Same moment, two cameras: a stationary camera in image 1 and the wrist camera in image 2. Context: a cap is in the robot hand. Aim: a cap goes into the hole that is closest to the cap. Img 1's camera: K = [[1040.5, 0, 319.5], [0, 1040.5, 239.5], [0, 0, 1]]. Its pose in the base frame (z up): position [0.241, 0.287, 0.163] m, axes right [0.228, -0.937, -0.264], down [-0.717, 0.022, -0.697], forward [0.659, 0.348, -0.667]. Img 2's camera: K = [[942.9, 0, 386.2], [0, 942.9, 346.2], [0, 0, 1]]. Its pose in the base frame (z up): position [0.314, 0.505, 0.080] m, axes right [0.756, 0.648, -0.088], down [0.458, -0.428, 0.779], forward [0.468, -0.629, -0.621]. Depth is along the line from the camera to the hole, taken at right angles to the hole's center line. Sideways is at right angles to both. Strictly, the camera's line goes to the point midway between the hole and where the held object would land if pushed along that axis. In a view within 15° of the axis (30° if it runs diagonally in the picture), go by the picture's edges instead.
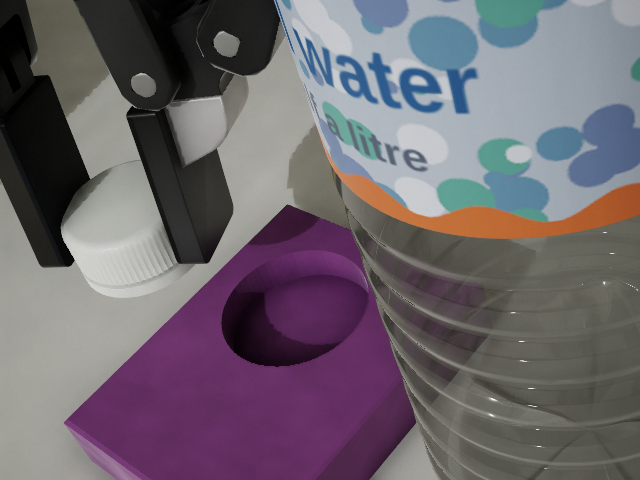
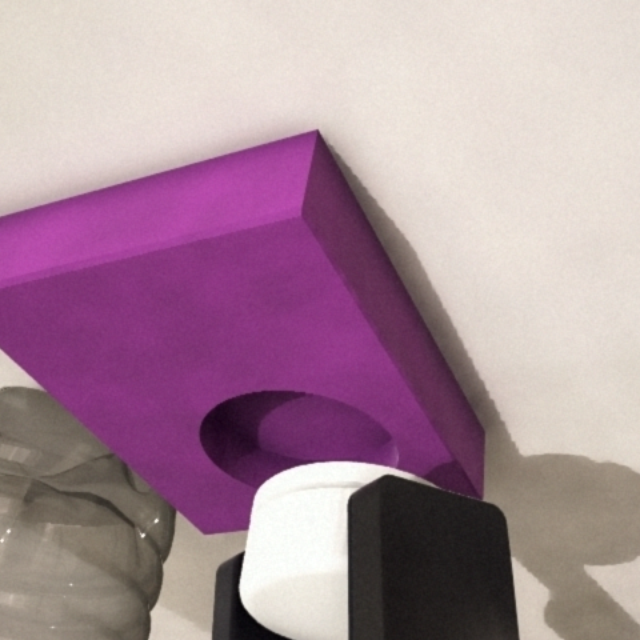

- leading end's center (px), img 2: (358, 516)
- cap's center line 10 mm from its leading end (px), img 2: (351, 581)
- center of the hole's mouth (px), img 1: (294, 305)
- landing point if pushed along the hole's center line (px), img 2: (375, 377)
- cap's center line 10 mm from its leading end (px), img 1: (130, 216)
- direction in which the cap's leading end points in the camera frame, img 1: [0.26, 0.70, 0.66]
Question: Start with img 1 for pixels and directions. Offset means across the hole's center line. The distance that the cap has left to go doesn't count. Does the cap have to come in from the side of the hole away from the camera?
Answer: Yes
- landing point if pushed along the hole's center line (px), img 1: (185, 319)
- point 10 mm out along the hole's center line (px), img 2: (290, 497)
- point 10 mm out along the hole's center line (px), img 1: (281, 277)
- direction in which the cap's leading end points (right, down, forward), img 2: [0.08, -0.78, 0.62]
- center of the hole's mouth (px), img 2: (298, 449)
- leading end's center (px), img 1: (147, 248)
